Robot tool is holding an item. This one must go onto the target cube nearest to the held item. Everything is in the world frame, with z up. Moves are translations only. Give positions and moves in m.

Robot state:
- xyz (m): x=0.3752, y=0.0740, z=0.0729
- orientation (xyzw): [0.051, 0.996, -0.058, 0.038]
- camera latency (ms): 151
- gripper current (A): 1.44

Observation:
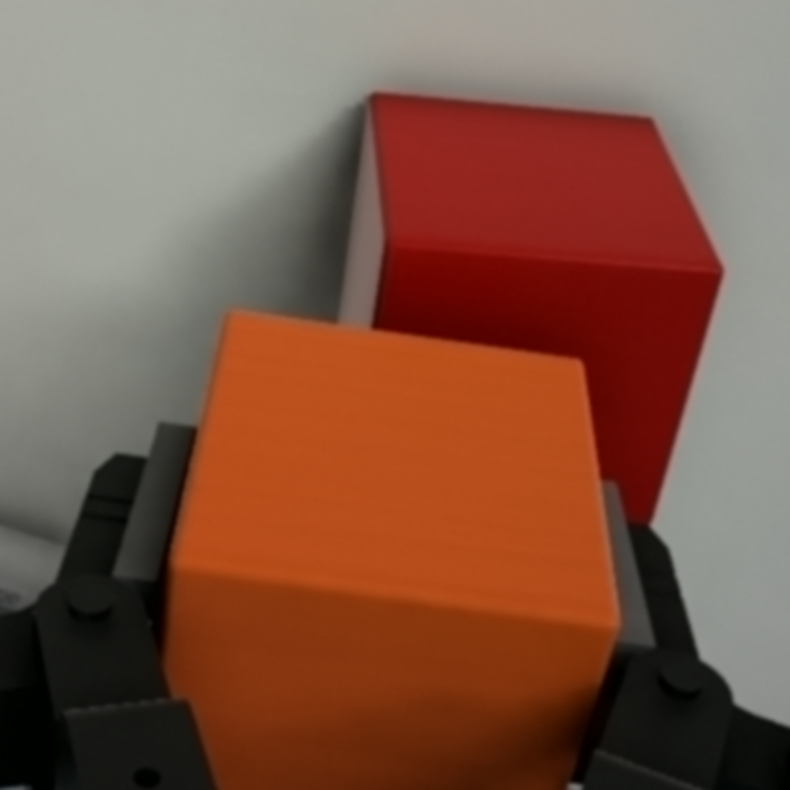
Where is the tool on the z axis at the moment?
0.0729 m

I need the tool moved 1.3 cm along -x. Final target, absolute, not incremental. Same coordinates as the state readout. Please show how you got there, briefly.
Now at x=0.3752, y=0.0740, z=0.0729
Move by x=-0.0130, y=0.0000, z=0.0000
x: 0.3752 - 0.0130 = 0.3622
y: 0.0740 + 0.0000 = 0.0740
z: 0.0729 + 0.0000 = 0.0729
Answer: x=0.3622, y=0.0740, z=0.0729

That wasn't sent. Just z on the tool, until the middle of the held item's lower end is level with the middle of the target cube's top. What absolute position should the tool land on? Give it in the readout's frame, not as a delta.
x=0.3752, y=0.0740, z=0.0628
